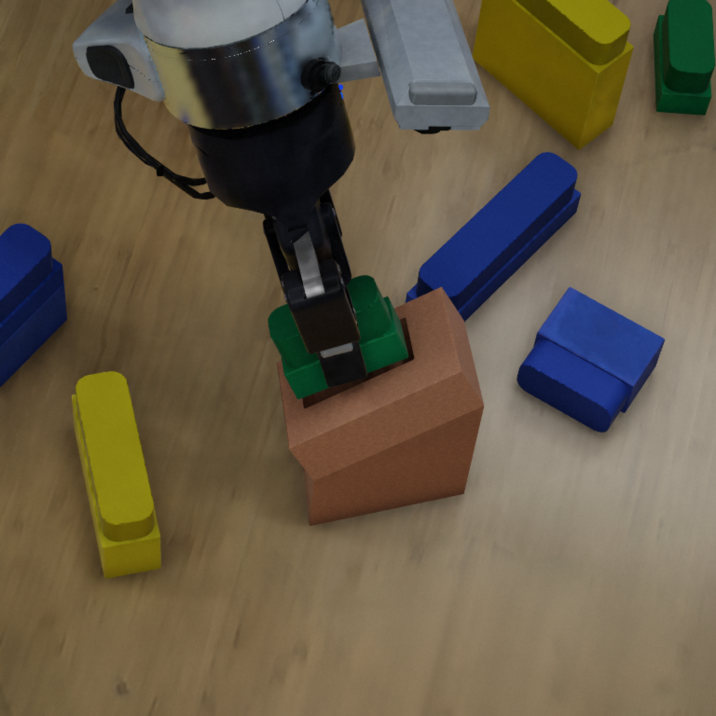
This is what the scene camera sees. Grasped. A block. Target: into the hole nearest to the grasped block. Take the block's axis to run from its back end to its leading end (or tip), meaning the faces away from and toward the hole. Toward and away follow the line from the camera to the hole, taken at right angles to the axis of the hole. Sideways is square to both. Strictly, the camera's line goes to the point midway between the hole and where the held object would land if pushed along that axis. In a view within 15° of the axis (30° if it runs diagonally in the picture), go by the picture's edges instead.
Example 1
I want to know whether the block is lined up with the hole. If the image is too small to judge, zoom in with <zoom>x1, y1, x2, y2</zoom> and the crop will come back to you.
<zoom>270, 240, 510, 480</zoom>
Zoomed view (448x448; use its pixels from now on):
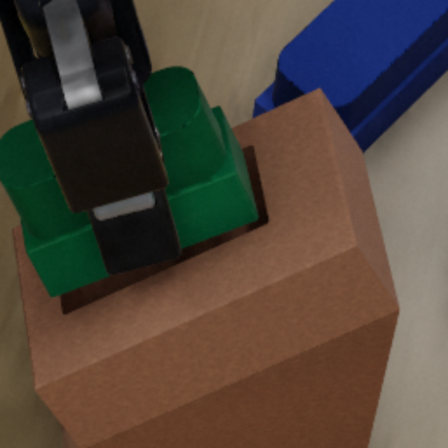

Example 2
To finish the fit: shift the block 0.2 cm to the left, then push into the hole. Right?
No. That move goes the wrong way. Tilt the block's back end 6.7° to the left, pivoting on its leading end. Move the block 0.2 cm to the right. Then push it straight in.

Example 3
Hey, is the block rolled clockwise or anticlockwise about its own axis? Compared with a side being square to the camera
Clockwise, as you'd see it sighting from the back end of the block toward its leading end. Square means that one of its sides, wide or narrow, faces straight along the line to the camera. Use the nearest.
Clockwise
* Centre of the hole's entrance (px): [158, 229]
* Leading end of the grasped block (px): [147, 224]
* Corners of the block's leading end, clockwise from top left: [38, 229], [242, 150], [259, 219], [50, 299]
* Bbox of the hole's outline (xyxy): [50, 144, 269, 315]
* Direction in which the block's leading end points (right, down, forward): [0.35, 0.69, 0.63]
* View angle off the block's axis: 50.9°
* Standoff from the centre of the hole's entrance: 0.4 cm
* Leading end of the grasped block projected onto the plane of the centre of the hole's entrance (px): [154, 234]
